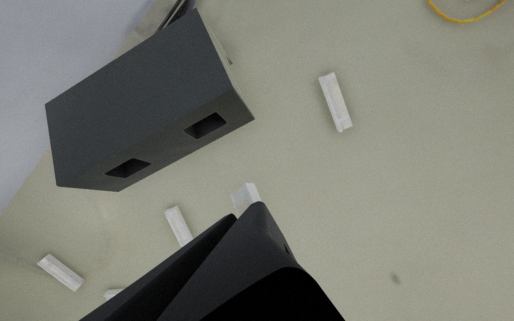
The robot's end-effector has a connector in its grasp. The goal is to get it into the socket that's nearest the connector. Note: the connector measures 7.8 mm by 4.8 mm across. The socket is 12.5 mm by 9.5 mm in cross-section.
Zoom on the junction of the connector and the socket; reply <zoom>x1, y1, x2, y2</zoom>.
<zoom>160, 100, 310, 250</zoom>
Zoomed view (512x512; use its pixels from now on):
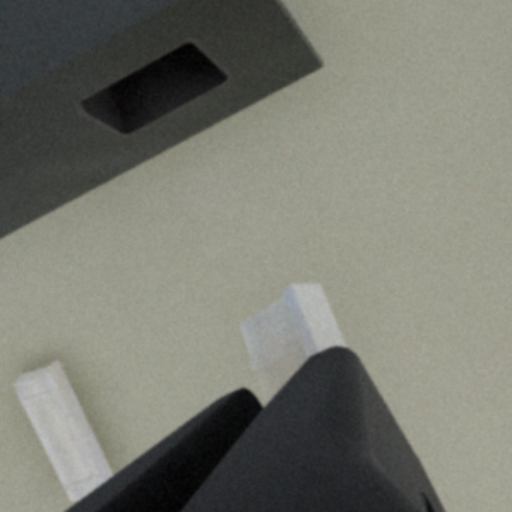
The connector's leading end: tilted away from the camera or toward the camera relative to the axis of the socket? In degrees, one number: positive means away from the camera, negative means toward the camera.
2
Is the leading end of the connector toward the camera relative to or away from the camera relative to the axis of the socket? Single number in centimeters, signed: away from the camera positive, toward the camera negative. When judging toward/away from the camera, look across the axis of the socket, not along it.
0.4
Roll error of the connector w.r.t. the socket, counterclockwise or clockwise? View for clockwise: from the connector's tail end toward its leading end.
counterclockwise
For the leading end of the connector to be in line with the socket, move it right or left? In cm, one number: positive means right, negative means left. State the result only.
-0.3
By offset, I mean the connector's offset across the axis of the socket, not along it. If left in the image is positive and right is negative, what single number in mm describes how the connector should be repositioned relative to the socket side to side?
+3 mm
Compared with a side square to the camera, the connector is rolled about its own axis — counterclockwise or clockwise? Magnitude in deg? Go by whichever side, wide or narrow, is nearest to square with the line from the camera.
counterclockwise, 35°
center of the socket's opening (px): [155, 91]
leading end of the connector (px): [276, 300]
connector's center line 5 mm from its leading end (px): [295, 350]
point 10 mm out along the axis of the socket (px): [190, 180]
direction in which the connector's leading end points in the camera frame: [-0.38, -0.87, 0.33]
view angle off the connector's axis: 76°
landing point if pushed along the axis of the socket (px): [193, 98]
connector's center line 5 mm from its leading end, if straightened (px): [296, 350]
